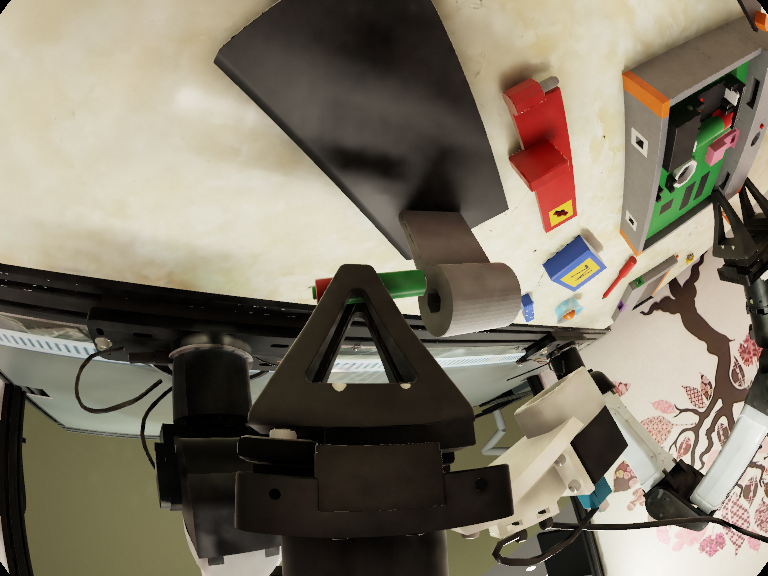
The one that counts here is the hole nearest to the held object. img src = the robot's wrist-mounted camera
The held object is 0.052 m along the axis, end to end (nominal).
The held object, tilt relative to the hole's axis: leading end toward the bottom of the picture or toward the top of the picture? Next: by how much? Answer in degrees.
Up, 1°
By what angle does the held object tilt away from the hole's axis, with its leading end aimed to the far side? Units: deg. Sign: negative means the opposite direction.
-6
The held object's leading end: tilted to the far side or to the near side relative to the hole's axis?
Near side
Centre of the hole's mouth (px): [433, 301]
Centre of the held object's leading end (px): [422, 282]
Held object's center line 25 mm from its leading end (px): [371, 287]
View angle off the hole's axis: 61°
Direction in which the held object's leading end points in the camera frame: [0.97, -0.10, 0.24]
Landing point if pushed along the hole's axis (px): [432, 281]
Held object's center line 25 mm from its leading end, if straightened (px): [372, 285]
